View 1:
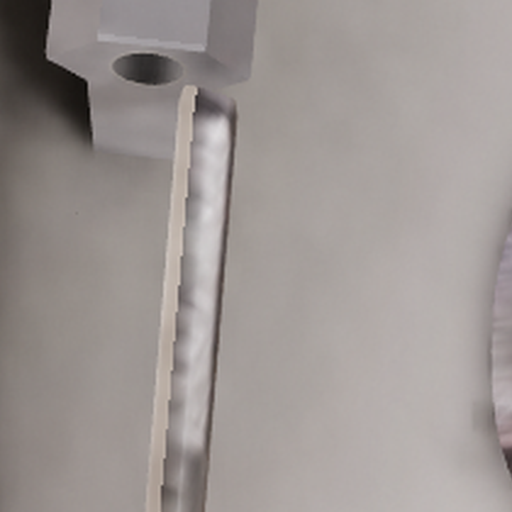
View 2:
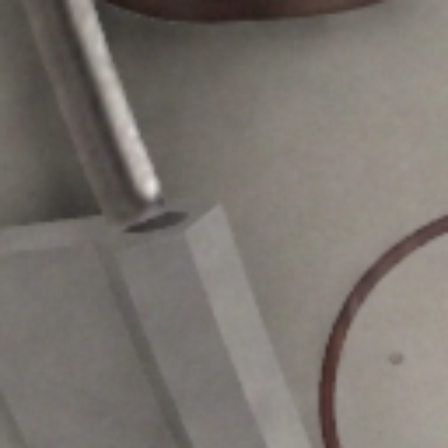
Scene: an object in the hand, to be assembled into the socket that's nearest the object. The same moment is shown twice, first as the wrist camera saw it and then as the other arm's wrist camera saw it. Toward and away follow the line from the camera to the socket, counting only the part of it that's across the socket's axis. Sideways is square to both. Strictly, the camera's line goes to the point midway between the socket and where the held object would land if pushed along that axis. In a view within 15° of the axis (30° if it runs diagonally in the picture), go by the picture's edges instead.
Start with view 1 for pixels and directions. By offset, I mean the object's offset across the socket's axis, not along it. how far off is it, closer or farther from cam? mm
closer, 2 mm
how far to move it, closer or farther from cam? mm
farther, 2 mm
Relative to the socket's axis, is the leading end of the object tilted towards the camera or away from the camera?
towards
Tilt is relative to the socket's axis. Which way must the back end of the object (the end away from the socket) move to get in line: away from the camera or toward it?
Toward it
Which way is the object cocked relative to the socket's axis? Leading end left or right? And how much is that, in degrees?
1° left
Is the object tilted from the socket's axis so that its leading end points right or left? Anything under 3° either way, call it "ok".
ok
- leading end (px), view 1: [208, 86]
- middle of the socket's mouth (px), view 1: [148, 69]
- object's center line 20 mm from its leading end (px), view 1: [191, 293]
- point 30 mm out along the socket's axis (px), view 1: [114, 378]
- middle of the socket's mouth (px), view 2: [154, 222]
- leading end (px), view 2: [141, 227]
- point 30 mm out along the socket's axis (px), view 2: [92, 11]
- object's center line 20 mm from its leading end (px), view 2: [85, 85]
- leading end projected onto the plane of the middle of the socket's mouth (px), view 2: [145, 238]
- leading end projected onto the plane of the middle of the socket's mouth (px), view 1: [210, 69]
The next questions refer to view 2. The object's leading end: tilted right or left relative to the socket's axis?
right
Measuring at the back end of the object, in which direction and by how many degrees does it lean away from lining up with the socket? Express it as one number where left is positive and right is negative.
+4°
